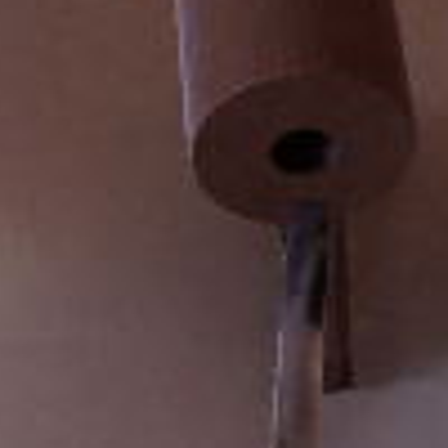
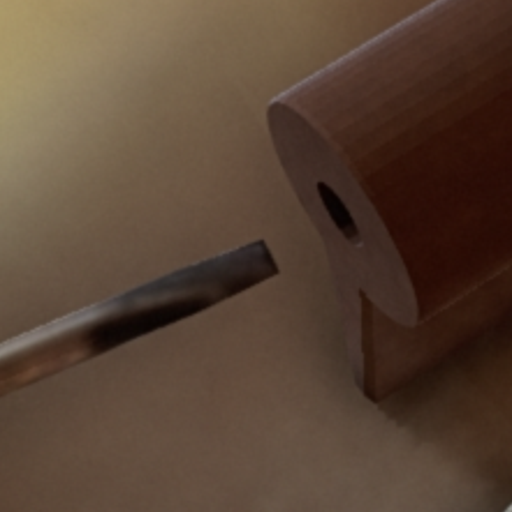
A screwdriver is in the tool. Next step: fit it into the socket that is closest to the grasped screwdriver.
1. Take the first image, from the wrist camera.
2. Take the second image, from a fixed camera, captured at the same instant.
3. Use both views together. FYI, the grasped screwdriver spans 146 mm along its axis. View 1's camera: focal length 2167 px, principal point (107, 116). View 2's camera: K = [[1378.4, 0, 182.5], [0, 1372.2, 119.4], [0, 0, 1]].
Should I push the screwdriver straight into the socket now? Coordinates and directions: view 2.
No. Tilt the screwdriver's back end 9° toward the bottom of the picture, pivoting on its leading end. Then guide it straight in.
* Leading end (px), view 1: (310, 202)
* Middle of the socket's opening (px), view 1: (303, 152)
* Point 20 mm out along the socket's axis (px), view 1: (320, 284)
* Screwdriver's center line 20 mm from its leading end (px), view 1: (302, 336)
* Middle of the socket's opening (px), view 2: (339, 214)
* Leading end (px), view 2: (271, 255)
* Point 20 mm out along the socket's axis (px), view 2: (171, 318)
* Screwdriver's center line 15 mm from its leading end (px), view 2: (132, 314)
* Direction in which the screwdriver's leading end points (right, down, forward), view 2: [0.92, -0.37, 0.14]
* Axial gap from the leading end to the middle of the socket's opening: 0.0082 m
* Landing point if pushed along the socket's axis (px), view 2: (339, 213)
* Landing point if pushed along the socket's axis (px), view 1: (304, 150)

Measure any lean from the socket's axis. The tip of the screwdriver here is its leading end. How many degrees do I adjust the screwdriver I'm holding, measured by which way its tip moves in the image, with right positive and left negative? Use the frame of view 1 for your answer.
-8°
